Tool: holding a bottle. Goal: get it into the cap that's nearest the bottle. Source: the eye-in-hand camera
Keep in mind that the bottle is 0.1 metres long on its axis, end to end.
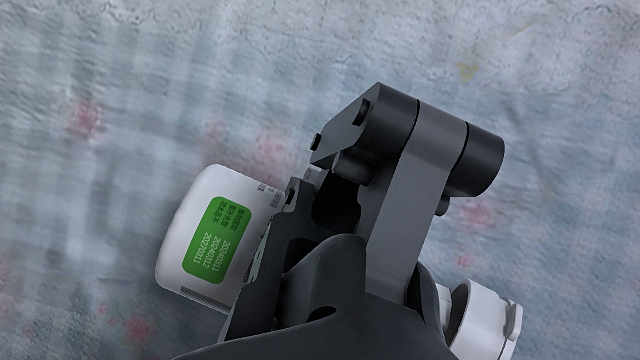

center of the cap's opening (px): (445, 325)
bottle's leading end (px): (429, 326)
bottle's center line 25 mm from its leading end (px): (369, 300)
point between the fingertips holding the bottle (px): (286, 259)
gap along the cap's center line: 3.4 mm
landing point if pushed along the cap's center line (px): (438, 330)
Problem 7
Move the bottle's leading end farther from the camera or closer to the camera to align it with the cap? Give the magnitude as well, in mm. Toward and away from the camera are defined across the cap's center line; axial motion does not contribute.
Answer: 6.5 mm closer
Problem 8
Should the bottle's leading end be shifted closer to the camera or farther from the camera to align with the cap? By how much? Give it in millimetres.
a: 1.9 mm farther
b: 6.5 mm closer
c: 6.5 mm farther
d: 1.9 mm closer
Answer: b
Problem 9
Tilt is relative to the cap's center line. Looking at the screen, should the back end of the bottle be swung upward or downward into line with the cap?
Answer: upward
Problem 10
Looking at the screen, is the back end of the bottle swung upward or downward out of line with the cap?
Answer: downward
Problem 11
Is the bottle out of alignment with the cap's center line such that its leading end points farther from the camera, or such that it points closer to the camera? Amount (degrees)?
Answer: 8.2° farther
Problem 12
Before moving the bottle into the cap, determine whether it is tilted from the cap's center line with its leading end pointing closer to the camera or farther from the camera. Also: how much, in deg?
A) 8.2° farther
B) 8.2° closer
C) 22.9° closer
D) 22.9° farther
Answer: A
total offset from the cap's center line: 7.1 mm
